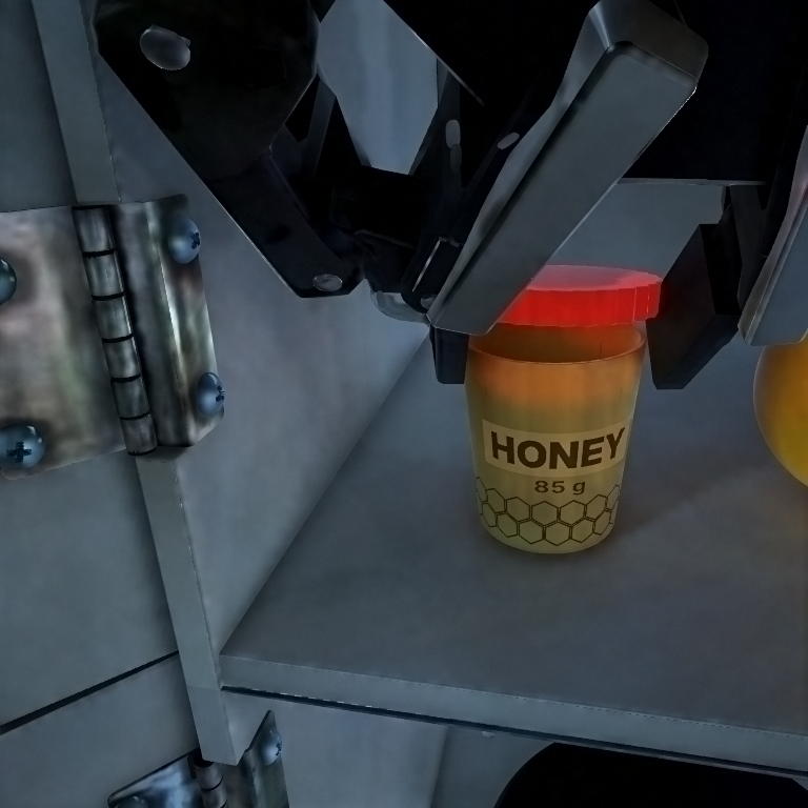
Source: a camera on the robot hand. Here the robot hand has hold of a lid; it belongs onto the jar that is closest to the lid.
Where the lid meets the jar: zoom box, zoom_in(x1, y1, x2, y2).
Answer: zoom_in(410, 110, 770, 470)
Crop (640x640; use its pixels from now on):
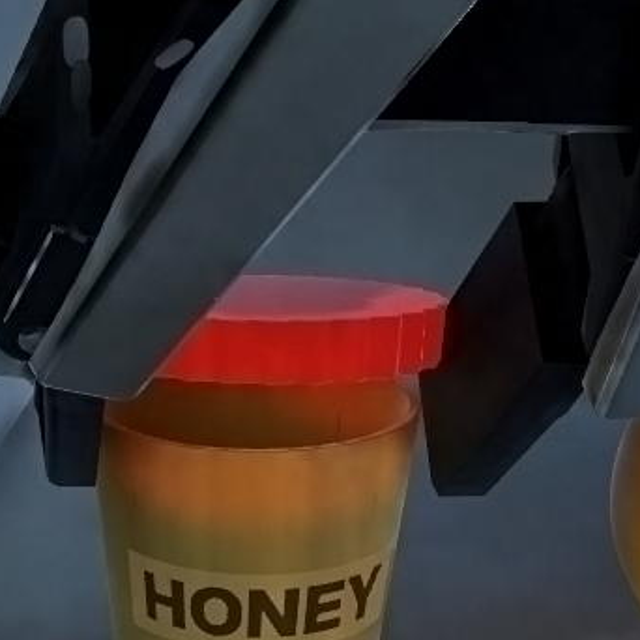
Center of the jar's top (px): [250, 396]
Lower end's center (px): [254, 350]
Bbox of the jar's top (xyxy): [88, 352, 422, 451]
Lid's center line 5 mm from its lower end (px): [256, 314]
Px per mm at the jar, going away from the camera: 2.2
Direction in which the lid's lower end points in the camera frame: [0.01, 0.95, 0.30]
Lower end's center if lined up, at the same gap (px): [251, 356]
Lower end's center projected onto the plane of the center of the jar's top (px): [252, 390]
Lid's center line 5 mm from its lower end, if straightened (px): [255, 315]
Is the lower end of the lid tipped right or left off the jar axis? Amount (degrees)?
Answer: Left, 1°
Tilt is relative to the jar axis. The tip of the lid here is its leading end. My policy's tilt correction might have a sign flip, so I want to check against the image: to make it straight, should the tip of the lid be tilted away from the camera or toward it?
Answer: The tip should be tilted away from the camera.
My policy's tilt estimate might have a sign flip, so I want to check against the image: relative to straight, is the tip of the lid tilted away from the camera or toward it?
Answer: The tip is tilted toward the camera.
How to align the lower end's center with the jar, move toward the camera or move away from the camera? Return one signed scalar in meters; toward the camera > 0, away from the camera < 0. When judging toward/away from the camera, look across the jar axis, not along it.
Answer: 0.0029
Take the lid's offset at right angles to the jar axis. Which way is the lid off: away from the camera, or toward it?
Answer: away
